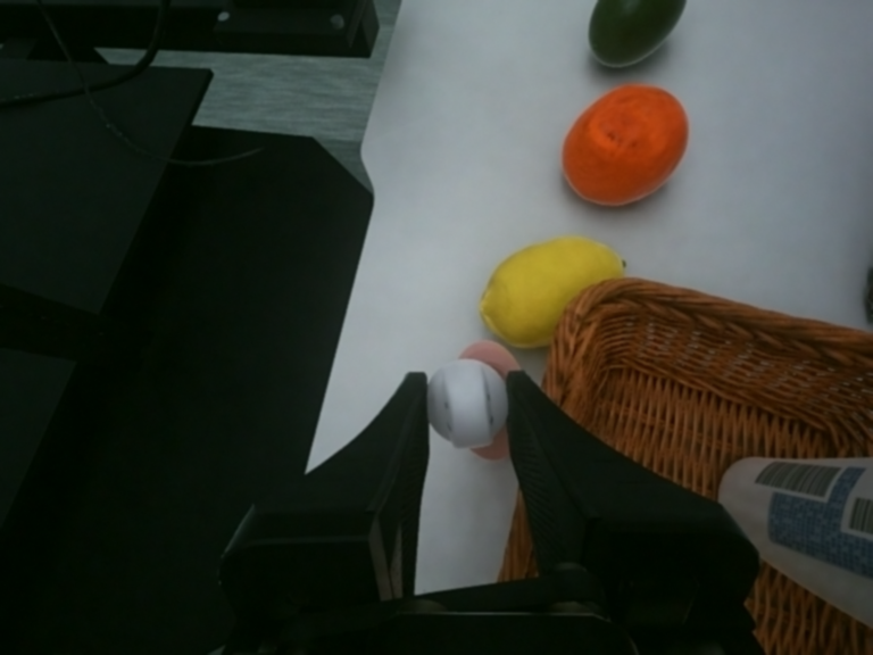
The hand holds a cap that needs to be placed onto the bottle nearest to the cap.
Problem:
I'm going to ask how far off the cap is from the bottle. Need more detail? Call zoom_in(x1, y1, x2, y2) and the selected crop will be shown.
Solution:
zoom_in(380, 310, 550, 480)
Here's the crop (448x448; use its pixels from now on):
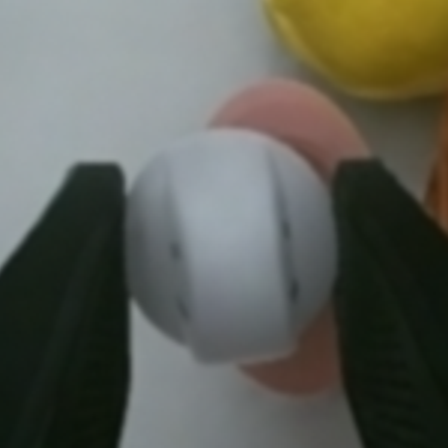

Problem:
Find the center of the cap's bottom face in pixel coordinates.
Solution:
(226, 234)

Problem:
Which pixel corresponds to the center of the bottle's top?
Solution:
(288, 192)

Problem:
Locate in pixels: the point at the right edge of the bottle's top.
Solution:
(357, 191)

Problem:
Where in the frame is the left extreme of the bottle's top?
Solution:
(220, 193)

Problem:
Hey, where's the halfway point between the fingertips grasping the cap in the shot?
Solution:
(228, 220)

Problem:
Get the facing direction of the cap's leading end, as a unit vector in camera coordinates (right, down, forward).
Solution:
[0.01, -0.09, 1.00]

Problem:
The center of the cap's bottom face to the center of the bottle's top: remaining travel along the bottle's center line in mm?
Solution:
Can't tell exactly when looking along the axis: roughly 0 to 15 mm. A look from the side would help.

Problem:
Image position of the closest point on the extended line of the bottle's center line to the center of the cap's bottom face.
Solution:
(290, 183)

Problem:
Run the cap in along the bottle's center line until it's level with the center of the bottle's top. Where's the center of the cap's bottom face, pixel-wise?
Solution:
(228, 240)

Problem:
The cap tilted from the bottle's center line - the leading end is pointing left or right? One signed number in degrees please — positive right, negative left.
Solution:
-5

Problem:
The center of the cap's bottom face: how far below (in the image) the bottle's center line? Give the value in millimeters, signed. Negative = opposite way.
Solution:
6

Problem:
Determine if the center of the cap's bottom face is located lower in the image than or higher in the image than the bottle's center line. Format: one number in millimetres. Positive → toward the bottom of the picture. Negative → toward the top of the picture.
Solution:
6

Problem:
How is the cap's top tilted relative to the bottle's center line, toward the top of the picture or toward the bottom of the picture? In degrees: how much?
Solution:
22° down

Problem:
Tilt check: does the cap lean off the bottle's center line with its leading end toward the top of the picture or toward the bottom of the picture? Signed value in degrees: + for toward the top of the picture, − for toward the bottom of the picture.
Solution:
22
